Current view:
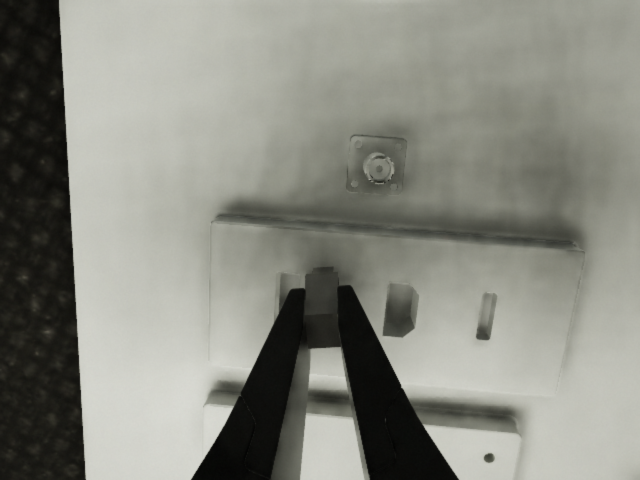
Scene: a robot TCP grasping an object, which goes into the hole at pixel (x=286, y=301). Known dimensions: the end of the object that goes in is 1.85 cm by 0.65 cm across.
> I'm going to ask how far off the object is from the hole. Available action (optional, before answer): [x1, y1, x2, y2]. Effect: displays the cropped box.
[240, 220, 390, 370]
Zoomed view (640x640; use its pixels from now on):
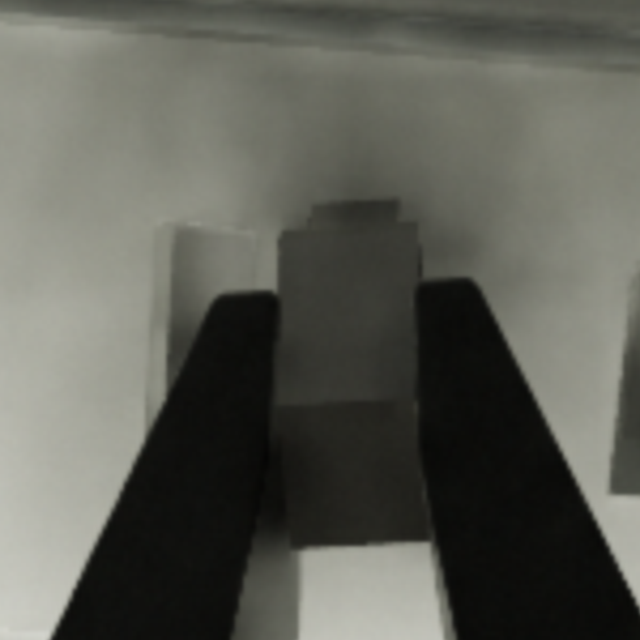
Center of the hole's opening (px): (199, 348)
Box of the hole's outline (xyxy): [144, 221, 256, 471]
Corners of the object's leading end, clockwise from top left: (311, 203), (400, 197), (418, 430), (333, 435)
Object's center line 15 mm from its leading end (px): (359, 402)
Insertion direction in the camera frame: [0.05, -0.23, 0.97]
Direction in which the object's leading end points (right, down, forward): [0.04, -0.26, 0.97]
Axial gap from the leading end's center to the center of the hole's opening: 2.0 mm
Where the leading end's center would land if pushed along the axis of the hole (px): (367, 309)
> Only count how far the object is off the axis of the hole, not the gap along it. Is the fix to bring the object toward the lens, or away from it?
Away from the lens, 6.2 mm.
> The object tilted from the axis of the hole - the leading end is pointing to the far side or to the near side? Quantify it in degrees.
Near side, 2°
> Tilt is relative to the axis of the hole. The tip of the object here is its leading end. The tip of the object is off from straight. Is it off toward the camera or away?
toward
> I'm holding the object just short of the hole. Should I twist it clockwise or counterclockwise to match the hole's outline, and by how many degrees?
Clockwise, 9 degrees.
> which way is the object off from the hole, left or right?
right
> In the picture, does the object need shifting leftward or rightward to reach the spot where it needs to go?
It needs shifting leftward.
